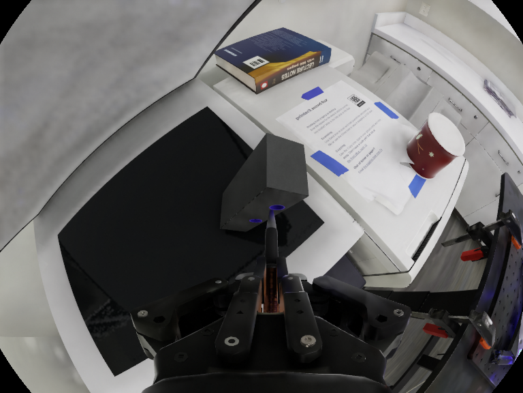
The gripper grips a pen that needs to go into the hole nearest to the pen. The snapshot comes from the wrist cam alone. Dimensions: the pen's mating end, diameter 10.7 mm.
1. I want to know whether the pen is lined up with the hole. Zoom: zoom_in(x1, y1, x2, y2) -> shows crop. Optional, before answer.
zoom_in(220, 160, 320, 260)
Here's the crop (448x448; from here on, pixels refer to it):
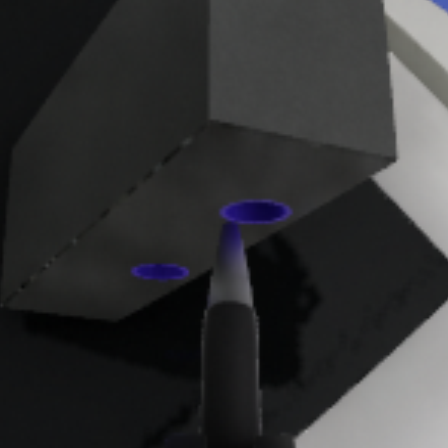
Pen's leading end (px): [230, 226]
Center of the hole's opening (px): [255, 212]
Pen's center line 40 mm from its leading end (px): [230, 415]
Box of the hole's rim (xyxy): [225, 202, 286, 222]
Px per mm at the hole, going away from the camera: 1.6
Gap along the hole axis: 2.3 mm
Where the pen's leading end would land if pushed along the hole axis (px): [230, 215]
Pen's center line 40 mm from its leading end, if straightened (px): [230, 424]
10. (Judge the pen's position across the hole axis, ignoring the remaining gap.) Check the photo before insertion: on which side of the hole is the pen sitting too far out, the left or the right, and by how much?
The left, 5.2 mm
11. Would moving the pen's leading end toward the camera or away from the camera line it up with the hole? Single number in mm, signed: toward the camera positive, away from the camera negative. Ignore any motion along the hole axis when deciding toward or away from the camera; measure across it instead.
+1.8
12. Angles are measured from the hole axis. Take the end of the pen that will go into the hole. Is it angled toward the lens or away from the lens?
Away from the lens
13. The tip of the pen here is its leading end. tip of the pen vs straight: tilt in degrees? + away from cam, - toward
+11.5°
